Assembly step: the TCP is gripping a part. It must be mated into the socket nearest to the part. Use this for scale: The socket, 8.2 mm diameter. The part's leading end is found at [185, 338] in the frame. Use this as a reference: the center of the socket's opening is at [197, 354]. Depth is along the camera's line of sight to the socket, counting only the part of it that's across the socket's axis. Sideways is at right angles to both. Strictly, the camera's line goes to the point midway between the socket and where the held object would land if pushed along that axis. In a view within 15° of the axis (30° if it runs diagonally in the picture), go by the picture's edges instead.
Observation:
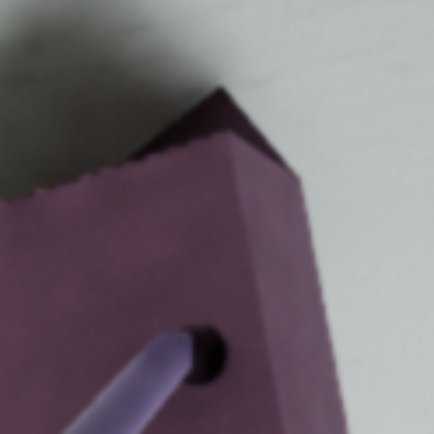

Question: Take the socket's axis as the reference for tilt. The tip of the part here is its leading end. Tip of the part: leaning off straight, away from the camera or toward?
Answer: Away

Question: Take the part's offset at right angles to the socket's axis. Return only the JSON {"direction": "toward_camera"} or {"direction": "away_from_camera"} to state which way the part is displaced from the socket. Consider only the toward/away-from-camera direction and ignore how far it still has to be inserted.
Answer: {"direction": "away_from_camera"}

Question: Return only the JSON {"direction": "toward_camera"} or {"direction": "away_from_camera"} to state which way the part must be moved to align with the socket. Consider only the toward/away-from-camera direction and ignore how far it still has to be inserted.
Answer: {"direction": "toward_camera"}

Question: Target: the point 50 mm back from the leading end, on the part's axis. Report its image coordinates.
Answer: [113, 421]

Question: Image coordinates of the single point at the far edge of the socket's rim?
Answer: [169, 345]

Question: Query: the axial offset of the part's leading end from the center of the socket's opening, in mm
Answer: 3 mm

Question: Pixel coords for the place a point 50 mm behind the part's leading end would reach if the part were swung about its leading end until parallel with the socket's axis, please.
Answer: [42, 292]

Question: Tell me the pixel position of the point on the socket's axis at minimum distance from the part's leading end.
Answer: [189, 352]

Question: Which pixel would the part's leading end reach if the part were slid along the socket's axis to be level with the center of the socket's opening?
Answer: [192, 341]
